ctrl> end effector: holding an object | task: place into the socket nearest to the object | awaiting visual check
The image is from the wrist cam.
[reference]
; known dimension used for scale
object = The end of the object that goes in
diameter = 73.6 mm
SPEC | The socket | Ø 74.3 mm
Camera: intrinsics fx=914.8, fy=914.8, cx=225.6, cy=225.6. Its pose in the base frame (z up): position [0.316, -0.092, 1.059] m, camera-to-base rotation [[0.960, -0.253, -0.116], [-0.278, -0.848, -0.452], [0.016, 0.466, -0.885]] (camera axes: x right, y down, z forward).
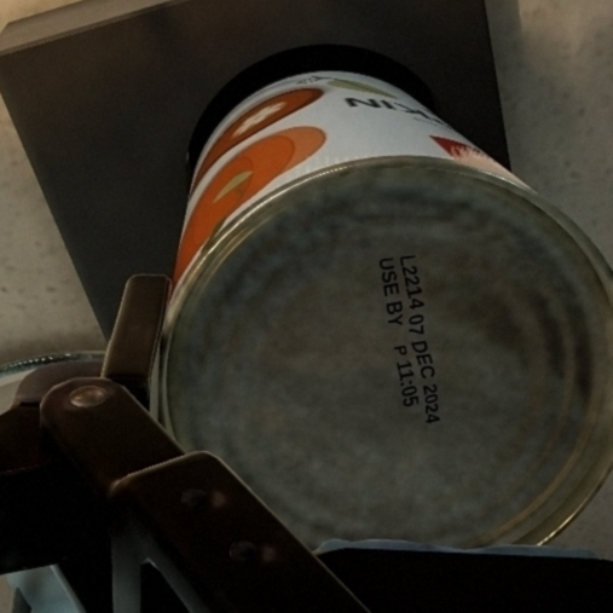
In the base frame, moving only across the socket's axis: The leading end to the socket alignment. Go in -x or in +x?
+x

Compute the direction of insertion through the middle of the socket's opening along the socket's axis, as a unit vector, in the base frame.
[0.00, 0.00, -1.00]

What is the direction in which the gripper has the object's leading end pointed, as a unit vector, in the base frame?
[-0.03, -0.20, -0.98]

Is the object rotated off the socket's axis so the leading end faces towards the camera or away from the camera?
away

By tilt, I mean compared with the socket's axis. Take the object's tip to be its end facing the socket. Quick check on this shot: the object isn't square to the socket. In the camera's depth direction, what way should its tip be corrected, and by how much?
Toward the camera, 11.6°

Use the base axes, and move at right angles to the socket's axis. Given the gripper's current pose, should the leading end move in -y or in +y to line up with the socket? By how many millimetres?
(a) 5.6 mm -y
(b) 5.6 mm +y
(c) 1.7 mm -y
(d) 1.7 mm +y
b

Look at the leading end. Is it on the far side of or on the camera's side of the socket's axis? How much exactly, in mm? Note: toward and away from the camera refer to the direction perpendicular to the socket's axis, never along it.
5.6 mm to the far side

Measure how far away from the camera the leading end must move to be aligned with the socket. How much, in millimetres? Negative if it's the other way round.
-5.6

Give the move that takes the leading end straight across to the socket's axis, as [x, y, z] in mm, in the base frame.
[0.8, 5.6, 0.0]
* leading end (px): (325, 207)
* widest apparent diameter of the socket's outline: 273 px
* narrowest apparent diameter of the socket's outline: 244 px
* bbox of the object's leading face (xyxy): [190, 70, 462, 332]
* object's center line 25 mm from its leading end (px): (335, 233)
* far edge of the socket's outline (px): (348, 287)
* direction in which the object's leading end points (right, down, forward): [0.01, -0.28, 0.96]
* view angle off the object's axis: 16.0°
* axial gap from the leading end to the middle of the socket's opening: 7.6 mm
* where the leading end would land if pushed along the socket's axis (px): (322, 194)
